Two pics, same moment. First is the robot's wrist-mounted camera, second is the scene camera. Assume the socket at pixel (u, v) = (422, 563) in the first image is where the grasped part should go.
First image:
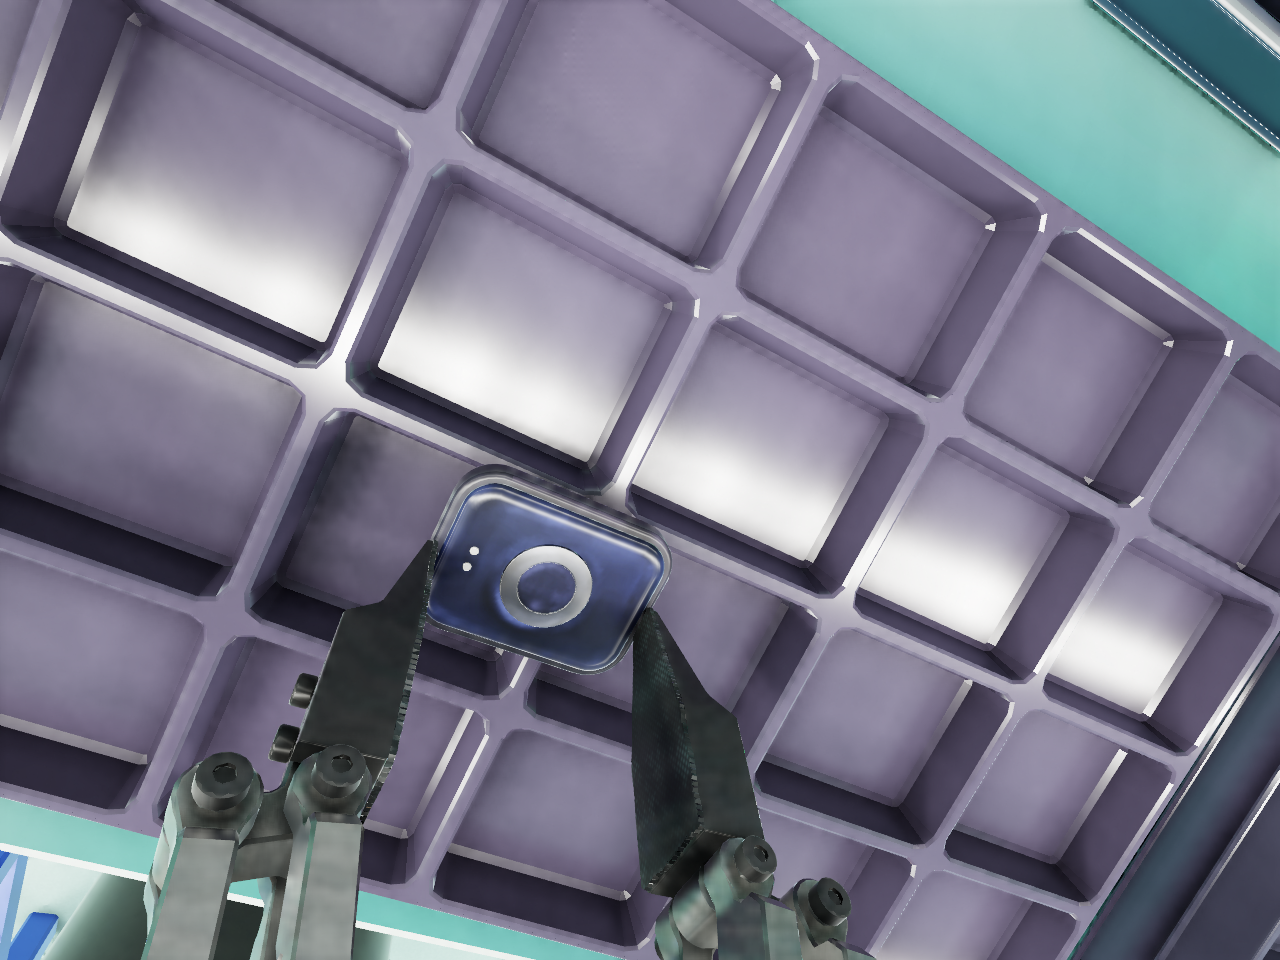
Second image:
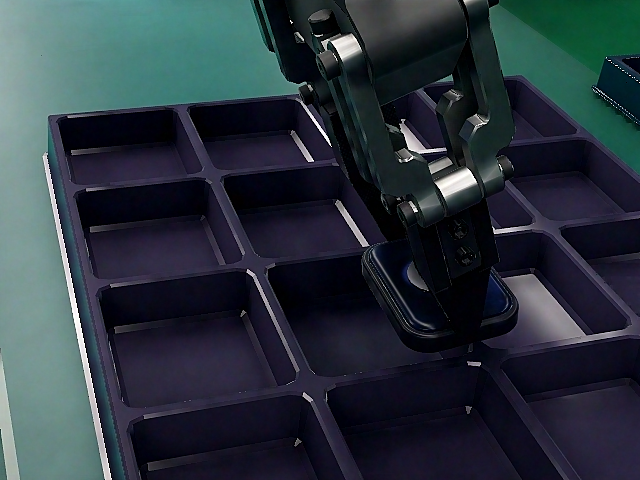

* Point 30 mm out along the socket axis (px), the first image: [410, 613]
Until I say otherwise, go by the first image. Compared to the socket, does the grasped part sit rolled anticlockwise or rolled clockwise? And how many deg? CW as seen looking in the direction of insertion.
Anticlockwise, 1 deg
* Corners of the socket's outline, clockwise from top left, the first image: [330, 399], [597, 516], [502, 705], [237, 613]
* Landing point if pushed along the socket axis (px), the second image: [432, 339]
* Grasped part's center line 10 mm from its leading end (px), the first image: [546, 586]
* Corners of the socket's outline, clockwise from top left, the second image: [260, 265], [403, 246], [478, 352], [314, 379]
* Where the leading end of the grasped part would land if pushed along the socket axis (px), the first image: [538, 542]
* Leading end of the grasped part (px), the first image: [543, 565]
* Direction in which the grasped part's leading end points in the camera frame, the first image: [-0.18, -0.35, 0.92]
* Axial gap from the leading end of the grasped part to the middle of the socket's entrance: 17.0 mm
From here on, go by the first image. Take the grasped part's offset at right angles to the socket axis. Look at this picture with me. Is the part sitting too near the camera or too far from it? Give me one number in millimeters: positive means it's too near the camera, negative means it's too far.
+6.0 mm
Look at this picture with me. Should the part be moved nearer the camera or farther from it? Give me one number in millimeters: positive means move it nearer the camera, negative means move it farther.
-6.0 mm
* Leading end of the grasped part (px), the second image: [437, 297]
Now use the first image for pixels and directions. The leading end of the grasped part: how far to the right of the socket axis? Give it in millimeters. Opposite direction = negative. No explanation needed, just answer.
27.9
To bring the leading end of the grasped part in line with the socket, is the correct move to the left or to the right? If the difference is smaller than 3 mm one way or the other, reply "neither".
Left
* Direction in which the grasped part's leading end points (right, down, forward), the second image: [0.05, 0.81, 0.59]
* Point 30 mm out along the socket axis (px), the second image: [369, 232]
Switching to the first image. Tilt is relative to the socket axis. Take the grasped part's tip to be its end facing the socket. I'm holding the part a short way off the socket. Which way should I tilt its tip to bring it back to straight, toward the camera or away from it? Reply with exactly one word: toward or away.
away
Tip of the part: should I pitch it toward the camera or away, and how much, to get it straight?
Away, 7°
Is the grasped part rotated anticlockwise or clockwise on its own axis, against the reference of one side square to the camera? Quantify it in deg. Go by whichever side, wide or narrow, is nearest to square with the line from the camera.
Clockwise, 33 deg
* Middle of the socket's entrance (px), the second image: [363, 306]
